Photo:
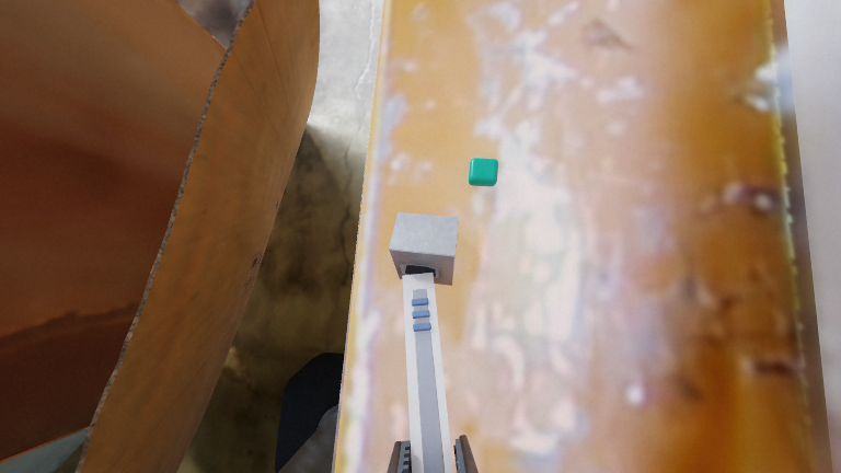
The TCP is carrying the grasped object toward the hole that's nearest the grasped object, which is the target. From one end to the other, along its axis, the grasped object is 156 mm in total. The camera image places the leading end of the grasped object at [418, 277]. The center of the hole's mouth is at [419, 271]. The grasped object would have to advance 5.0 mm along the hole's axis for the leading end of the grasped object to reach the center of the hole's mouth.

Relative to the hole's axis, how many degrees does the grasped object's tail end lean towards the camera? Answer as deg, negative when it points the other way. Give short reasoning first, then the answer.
If it were straight, the grasped object would be seen about 68° from end-on
It's seen about 66° from end-on
Its tail end leans 68 - 66 = 2° closer to the camera, so its leading end points farther from the camera
=> 2

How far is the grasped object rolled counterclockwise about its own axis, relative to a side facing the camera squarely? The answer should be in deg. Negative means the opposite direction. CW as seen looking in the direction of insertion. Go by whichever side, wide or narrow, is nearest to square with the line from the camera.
2

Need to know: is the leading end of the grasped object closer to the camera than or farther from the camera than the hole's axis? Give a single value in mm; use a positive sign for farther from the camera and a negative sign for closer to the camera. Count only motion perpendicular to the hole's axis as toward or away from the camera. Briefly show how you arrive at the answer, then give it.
Leading end at [418, 277], hole at [419, 271]
Gap along the axis ≈ 5.0 mm
Pushed straight in, it lands at [419, 270]
Its miss has a component of 1.2 px closer to the camera
Scale that way ≈ 0.63 px/mm
Offset = 1.2 / 0.63 = 1.9 mm
=> -1.9

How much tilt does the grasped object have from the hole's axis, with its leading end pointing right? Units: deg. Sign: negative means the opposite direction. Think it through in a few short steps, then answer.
Leading end at [418, 277]
50 mm back along its center line: [425, 364]
If it were straight, that would be at [403, 363]
The difference has a component of 22.2 px right
At about 1.89 px/mm, that's 22.2 / 1.89 = 11.7 mm
Its tail end leans asin(11.7 / 50) = 14° that way, so its leading end points left
=> -14

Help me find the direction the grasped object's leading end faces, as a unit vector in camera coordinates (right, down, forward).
[-0.08, -0.84, 0.54]

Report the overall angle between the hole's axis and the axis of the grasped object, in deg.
14 degrees
